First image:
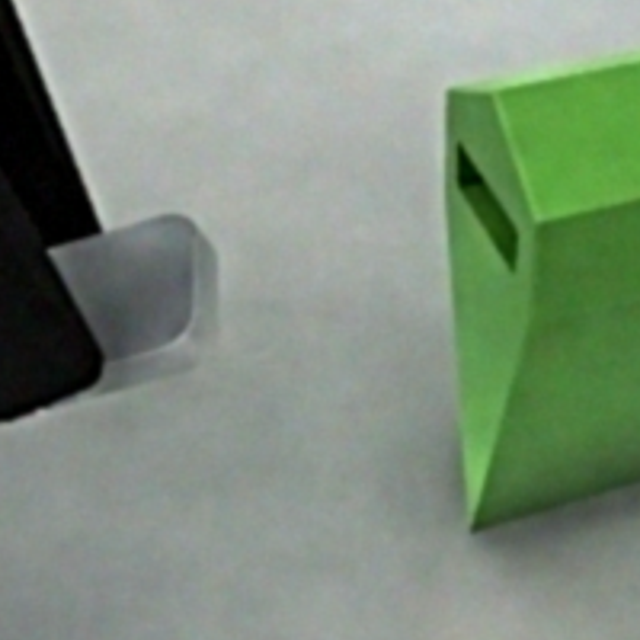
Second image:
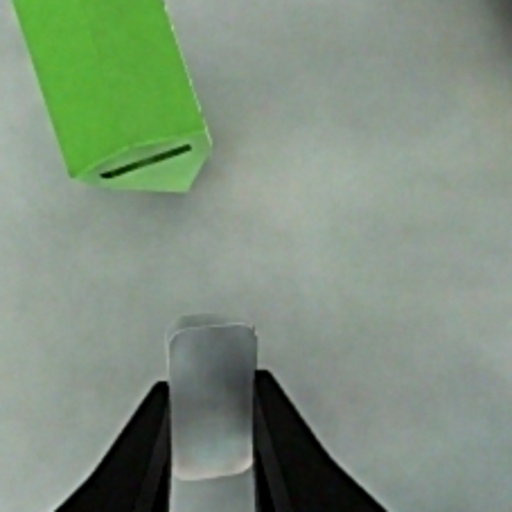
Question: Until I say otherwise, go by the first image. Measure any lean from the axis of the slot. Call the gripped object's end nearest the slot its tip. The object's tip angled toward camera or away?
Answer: toward
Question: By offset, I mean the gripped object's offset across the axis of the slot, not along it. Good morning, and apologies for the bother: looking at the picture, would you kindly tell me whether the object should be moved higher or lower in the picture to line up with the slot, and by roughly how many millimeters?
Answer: Higher, by 1.4 mm
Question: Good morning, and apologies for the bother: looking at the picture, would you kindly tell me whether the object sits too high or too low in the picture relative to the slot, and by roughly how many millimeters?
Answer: Too low, by 1.4 mm
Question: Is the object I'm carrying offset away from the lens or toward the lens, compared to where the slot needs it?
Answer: It's offset toward the lens.
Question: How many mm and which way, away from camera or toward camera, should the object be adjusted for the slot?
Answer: 1.8 mm away from the camera.
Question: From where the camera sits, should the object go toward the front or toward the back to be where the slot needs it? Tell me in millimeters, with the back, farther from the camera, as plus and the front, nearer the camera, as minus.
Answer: +1.8 mm
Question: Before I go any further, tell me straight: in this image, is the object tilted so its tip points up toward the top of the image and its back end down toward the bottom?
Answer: Yes
